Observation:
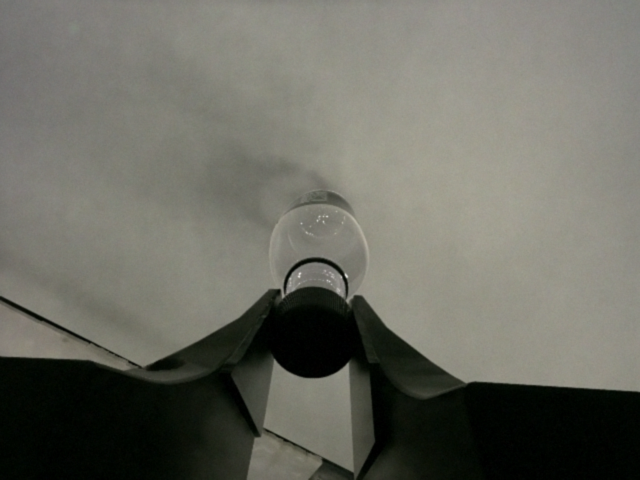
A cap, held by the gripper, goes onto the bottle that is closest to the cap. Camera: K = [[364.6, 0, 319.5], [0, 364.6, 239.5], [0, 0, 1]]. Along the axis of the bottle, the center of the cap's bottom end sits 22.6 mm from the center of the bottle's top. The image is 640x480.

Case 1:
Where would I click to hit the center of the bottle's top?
[315, 303]

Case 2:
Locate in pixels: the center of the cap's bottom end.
[313, 322]

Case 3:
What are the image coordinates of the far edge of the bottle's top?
[313, 328]

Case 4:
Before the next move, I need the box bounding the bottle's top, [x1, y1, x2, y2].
[286, 276, 343, 328]

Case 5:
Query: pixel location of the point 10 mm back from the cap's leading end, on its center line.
[312, 337]

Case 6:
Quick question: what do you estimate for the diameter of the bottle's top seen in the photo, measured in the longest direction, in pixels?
57

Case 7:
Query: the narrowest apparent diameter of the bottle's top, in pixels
51

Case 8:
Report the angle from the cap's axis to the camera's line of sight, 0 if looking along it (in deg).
32

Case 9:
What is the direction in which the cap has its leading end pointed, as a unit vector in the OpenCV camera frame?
[0.03, -0.34, 0.94]

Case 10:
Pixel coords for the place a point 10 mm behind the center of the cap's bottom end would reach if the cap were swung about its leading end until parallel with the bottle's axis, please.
[312, 337]

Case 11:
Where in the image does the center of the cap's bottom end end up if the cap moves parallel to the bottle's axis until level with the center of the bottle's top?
[315, 295]

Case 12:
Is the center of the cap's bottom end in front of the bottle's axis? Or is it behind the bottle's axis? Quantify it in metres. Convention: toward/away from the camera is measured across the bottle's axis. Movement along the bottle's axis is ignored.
0.0039 m in front

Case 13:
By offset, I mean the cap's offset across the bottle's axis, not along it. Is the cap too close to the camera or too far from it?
Too close

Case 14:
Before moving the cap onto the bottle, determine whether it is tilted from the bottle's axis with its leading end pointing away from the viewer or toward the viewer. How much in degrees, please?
2° toward
